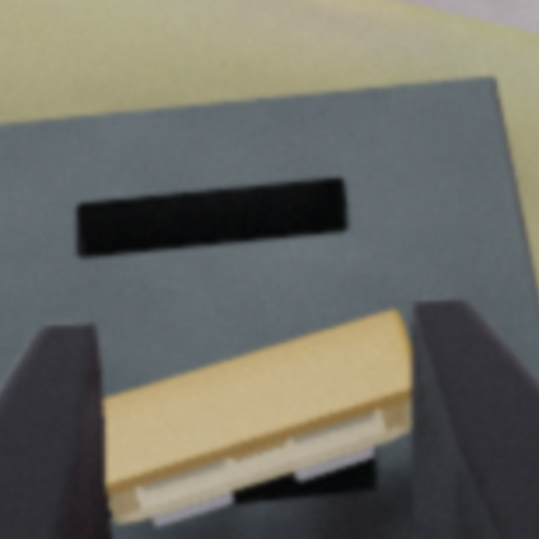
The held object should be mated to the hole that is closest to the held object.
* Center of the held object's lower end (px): x=264, y=487
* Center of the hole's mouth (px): x=228, y=470
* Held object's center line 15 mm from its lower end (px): x=252, y=412
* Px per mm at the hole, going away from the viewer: 15.5
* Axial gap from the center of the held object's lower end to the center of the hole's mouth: 1.7 mm
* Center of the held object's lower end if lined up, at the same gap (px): x=226, y=457
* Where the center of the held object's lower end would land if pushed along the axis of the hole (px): x=266, y=500
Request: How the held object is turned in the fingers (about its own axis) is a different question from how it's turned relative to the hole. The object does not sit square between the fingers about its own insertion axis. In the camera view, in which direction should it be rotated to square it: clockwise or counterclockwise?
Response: Clockwise
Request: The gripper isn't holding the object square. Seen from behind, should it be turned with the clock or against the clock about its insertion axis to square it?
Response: It should be turned with the clock.
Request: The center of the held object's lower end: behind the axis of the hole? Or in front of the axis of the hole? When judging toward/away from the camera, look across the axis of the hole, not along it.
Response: In front
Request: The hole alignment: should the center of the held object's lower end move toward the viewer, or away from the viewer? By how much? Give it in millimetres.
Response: Away, 2.3 mm
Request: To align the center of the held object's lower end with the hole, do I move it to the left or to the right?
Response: Left
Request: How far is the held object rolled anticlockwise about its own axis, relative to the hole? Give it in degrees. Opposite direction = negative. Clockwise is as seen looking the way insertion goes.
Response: +11.3
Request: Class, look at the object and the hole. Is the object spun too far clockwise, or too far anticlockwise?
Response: anticlockwise
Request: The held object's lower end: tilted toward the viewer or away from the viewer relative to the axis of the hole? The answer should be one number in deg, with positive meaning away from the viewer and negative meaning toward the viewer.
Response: +10.6
